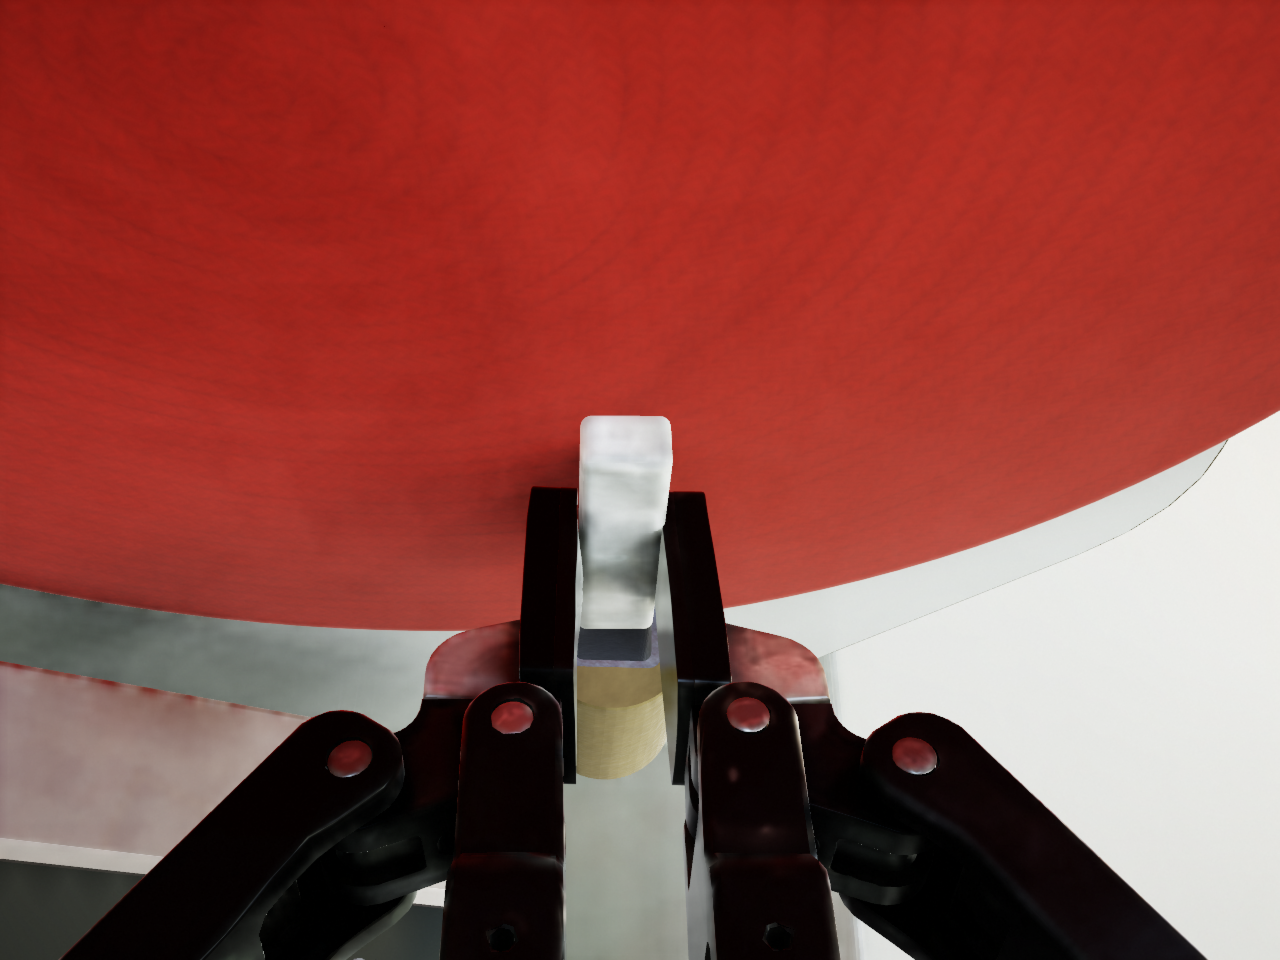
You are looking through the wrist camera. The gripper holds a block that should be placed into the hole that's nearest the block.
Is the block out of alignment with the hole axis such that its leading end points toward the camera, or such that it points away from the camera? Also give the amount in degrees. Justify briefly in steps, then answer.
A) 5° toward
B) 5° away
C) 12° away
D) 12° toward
If it were straight, the block would be seen about 23° from end-on
It's seen about 28° from end-on
Its tail end leans 28 - 23 = 5° away from the camera, so its leading end points toward the camera
=> A
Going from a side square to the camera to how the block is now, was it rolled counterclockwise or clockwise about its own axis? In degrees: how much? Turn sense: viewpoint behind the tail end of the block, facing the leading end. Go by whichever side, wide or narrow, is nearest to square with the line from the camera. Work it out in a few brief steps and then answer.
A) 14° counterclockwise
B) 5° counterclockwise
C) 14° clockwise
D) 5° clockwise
Across its leading end, its midline runs from [577, 609] to [651, 608]
Square to the camera, that would run from [577, 606] to [651, 611]
So it's rolled about 5° counterclockwise
=> B
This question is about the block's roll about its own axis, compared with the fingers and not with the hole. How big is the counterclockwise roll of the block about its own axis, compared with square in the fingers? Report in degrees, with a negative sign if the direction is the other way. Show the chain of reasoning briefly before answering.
Across its leading end, its midline runs from [577, 609] to [651, 608]
Square in the fingers, that would run from [577, 608] to [651, 609]
So it's rolled about 1° counterclockwise
=> 1
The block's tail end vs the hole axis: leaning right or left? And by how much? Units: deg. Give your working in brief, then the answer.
Leading end at [614, 608]
30 mm back along its center line: [621, 509]
If it were straight, that would be at [623, 524]
The difference has a component of 3.4 px left
At about 7.13 px/mm, that's 3.4 / 7.13 = 0.5 mm
Its tail end leans asin(0.5 / 30) = 1° that way, so its leading end points right
=> 1° left
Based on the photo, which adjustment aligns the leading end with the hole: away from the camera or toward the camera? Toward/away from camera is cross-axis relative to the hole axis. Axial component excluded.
away
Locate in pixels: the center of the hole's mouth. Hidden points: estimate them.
[613, 633]
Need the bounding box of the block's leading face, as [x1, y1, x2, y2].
[577, 585, 652, 632]
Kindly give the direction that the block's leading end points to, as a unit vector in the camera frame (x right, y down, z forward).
[-0.05, 0.55, 0.83]
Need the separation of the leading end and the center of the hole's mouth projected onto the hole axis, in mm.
18.6
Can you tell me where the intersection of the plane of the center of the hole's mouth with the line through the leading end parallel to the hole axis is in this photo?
[610, 650]
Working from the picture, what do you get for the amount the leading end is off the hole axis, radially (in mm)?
3.2
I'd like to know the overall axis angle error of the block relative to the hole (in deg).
5
